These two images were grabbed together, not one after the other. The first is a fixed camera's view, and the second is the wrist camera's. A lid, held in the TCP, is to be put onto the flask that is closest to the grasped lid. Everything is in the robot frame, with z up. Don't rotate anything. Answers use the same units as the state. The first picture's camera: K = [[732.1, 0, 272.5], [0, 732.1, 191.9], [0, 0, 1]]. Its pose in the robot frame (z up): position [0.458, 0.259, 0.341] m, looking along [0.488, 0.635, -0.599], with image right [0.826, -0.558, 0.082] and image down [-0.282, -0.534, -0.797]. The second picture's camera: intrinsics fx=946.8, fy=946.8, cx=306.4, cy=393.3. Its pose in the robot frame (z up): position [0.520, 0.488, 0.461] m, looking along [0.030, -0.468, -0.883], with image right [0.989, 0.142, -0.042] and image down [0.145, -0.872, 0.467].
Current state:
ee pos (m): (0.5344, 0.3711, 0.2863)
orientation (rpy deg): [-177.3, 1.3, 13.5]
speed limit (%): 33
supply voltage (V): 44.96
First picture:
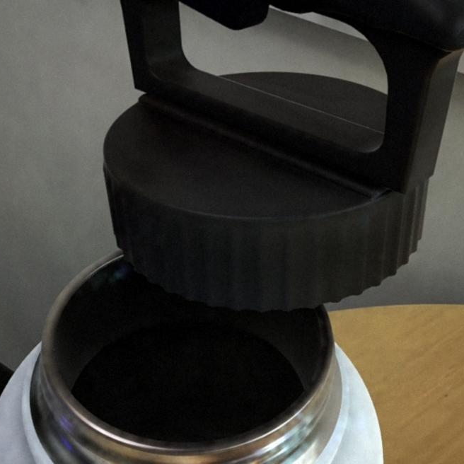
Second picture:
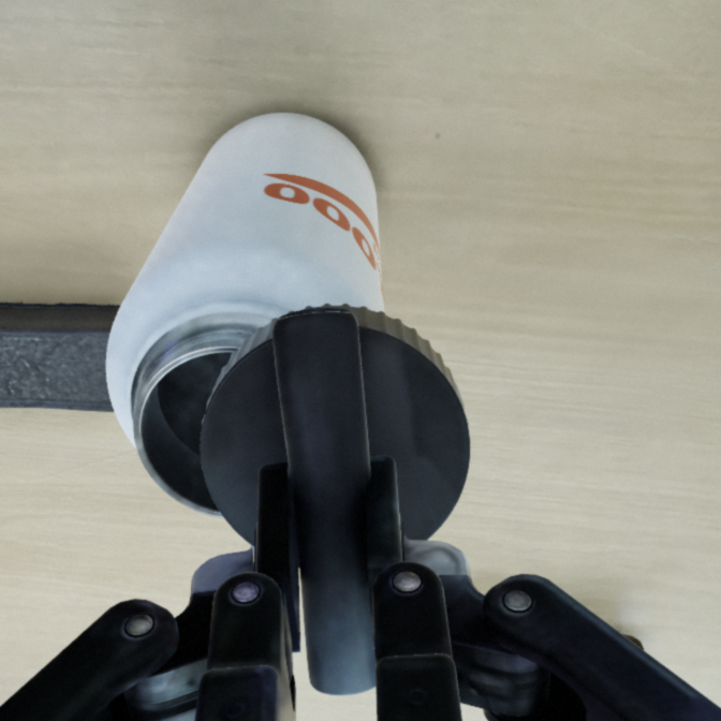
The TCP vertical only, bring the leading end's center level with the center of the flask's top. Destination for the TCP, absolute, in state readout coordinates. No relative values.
(0.5344, 0.3711, 0.2773)
